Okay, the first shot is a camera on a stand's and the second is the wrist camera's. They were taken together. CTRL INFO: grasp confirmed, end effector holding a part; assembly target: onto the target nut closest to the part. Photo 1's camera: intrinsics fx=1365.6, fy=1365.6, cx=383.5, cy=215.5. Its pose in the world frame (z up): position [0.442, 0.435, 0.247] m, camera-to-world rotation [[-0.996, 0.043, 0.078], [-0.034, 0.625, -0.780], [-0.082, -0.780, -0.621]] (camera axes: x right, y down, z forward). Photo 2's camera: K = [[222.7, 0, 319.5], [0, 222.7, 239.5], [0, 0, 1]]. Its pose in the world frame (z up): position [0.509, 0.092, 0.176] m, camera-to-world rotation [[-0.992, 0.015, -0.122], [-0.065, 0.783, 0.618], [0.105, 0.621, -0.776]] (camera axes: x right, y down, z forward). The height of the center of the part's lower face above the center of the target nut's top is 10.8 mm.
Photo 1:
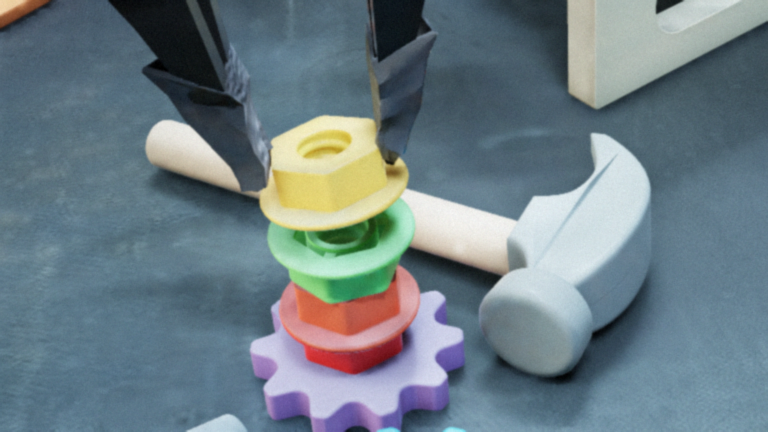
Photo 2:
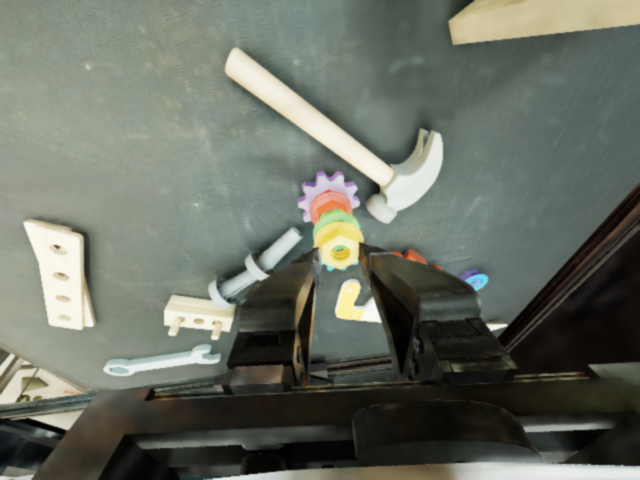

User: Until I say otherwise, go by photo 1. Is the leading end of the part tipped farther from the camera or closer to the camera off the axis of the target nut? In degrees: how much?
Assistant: closer, 7 deg

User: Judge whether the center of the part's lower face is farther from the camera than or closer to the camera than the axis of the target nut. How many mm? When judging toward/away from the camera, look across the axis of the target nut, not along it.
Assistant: closer, 0.3 mm

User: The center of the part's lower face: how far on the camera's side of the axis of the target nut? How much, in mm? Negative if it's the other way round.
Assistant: 0.3

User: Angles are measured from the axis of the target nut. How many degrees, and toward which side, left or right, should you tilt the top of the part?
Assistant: 5 degrees, right

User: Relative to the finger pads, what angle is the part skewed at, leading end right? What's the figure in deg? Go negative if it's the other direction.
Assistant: 0

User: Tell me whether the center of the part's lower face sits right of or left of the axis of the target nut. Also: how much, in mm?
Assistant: left, 0.3 mm

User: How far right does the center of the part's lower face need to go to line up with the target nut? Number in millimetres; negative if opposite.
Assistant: 0.3
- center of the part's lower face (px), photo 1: (334, 190)
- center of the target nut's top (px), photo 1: (340, 225)
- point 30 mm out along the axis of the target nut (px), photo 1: (326, 119)
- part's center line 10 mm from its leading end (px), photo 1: (325, 152)
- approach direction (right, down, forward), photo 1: [0.08, 0.78, 0.62]
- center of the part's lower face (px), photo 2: (338, 242)
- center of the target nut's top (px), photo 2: (336, 233)
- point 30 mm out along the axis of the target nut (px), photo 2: (344, 261)
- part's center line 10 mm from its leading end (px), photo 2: (339, 251)
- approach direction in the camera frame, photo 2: [-0.10, -0.62, 0.78]
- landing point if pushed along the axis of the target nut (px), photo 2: (336, 233)
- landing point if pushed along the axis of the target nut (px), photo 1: (339, 226)
